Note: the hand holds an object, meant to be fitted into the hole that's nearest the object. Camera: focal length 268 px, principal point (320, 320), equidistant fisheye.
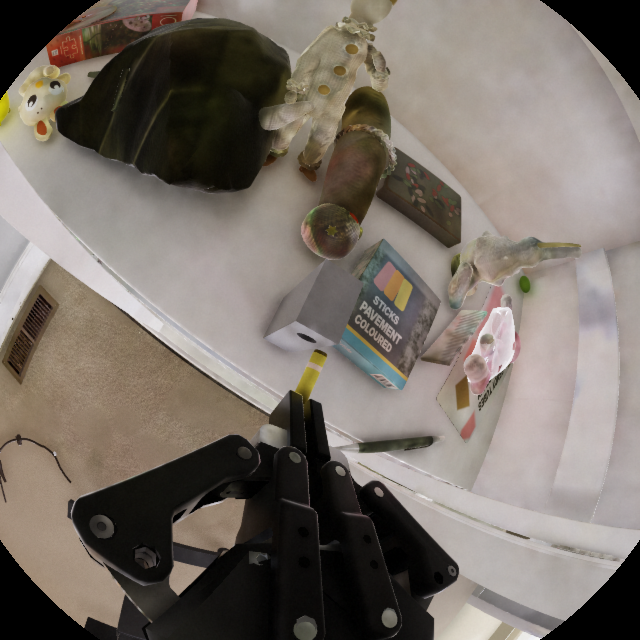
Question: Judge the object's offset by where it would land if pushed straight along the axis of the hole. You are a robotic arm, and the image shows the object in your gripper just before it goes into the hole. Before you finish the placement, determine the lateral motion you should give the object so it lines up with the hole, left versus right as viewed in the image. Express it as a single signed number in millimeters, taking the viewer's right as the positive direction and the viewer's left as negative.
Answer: -10.0 mm
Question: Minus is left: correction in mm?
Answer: -10.0 mm
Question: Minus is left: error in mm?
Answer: 10.0 mm
